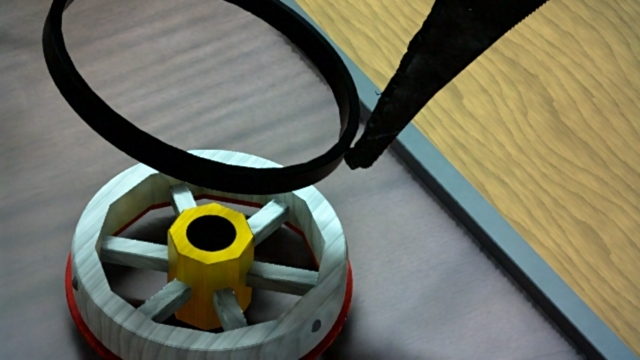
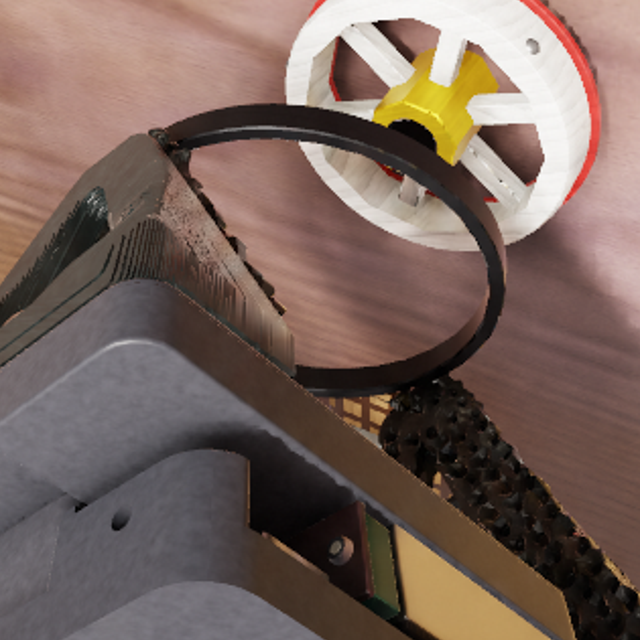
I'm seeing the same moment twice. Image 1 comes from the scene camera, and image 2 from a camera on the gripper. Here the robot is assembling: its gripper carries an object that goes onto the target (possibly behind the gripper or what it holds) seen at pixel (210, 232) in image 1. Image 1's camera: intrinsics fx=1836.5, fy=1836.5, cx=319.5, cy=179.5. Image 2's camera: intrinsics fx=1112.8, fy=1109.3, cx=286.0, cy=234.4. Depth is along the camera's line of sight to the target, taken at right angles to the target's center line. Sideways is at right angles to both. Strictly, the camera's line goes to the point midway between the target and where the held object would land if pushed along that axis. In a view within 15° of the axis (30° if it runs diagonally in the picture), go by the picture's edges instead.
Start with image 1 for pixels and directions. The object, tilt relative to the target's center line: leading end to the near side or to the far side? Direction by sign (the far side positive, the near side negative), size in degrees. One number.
-5.4
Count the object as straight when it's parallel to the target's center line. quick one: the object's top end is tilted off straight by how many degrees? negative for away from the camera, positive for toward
-5.4°
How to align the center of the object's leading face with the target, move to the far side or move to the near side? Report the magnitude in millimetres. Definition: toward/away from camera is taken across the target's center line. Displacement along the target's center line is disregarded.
Near side, 4.3 mm
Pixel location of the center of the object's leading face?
(200, 80)
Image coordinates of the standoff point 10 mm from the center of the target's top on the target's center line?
(211, 203)
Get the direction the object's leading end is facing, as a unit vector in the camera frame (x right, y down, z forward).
[-0.38, 0.71, 0.59]
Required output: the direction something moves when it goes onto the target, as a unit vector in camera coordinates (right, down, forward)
[-0.07, 0.70, 0.71]
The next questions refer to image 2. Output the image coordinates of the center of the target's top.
(410, 142)
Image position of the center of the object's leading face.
(302, 255)
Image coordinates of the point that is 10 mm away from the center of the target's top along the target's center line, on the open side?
(389, 169)
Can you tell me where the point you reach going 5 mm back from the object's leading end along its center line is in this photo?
(298, 276)
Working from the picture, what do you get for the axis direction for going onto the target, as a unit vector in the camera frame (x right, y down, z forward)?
[0.48, -0.61, 0.62]
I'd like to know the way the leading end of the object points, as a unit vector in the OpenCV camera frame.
[0.17, -0.73, 0.66]
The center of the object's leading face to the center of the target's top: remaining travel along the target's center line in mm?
44.8 mm
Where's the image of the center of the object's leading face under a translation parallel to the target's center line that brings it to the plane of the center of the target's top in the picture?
(406, 119)
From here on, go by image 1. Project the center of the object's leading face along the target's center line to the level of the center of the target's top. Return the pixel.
(196, 219)
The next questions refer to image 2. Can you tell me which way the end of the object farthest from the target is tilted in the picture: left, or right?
Right
